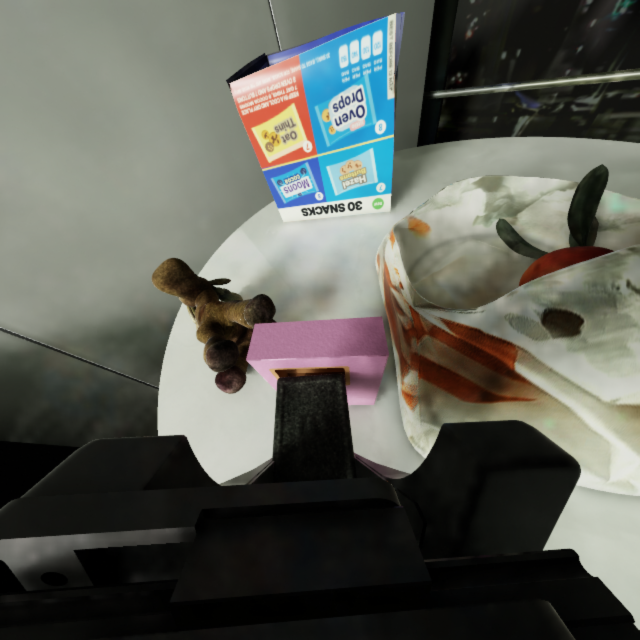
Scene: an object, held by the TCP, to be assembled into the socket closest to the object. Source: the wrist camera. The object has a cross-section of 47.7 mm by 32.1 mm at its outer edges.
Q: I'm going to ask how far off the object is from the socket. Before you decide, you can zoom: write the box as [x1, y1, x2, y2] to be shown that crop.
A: [210, 320, 390, 500]
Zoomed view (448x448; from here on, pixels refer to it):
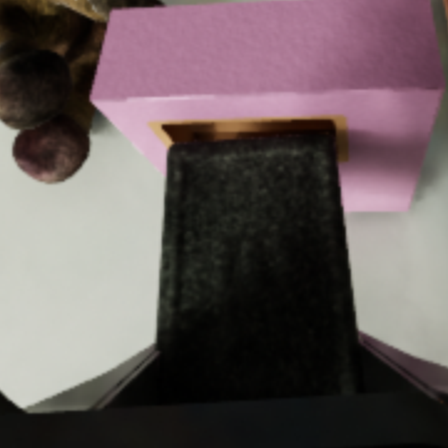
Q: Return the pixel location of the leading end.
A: (254, 153)
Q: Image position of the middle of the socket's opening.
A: (254, 143)
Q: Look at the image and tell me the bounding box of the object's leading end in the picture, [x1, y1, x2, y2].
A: [166, 129, 333, 173]
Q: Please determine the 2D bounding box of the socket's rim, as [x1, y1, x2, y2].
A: [158, 118, 338, 163]
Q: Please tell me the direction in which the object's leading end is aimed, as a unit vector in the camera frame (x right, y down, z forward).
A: [-0.05, -0.82, 0.56]
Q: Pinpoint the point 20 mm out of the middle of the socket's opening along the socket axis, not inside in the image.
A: (251, 210)
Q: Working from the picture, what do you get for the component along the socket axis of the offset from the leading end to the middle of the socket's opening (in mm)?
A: 3.3
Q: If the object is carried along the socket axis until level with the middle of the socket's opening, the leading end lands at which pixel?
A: (254, 143)
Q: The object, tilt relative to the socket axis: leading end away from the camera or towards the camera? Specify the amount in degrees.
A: 1° towards
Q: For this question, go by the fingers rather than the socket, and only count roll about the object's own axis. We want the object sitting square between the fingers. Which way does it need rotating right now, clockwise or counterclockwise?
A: It needs rotating clockwise, by 4°.
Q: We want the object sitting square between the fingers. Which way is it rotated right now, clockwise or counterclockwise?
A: Right now it's rotated counterclockwise, by 4°.
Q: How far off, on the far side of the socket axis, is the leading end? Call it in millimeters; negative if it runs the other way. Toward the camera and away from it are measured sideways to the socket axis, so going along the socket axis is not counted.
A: -0.2
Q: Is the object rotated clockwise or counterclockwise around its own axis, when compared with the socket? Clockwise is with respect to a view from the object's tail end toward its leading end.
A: Clockwise
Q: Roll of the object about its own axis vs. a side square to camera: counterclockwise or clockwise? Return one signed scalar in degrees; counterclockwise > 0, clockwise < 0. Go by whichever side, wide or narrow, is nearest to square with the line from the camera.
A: +4
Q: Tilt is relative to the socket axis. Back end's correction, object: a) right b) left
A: b
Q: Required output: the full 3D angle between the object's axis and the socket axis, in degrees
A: 4
